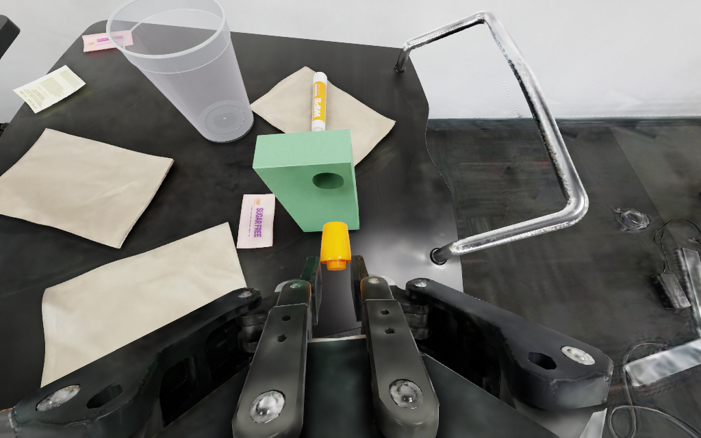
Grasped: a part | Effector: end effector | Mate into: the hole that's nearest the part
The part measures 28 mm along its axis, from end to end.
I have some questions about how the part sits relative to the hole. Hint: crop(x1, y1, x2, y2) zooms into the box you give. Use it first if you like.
crop(270, 150, 420, 300)
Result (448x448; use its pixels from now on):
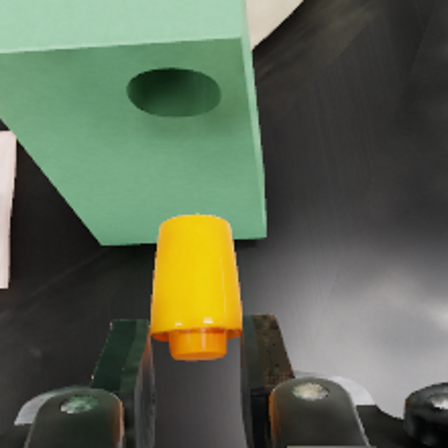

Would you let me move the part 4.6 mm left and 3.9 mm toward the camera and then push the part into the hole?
Yes. It's already straight, so go ahead.
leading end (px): (194, 225)
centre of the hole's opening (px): (174, 94)
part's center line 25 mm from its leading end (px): (197, 344)
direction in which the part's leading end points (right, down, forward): [-0.04, -0.93, 0.36]
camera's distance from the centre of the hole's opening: 15.9 cm
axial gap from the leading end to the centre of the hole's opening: 29.5 mm
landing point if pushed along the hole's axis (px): (194, 103)
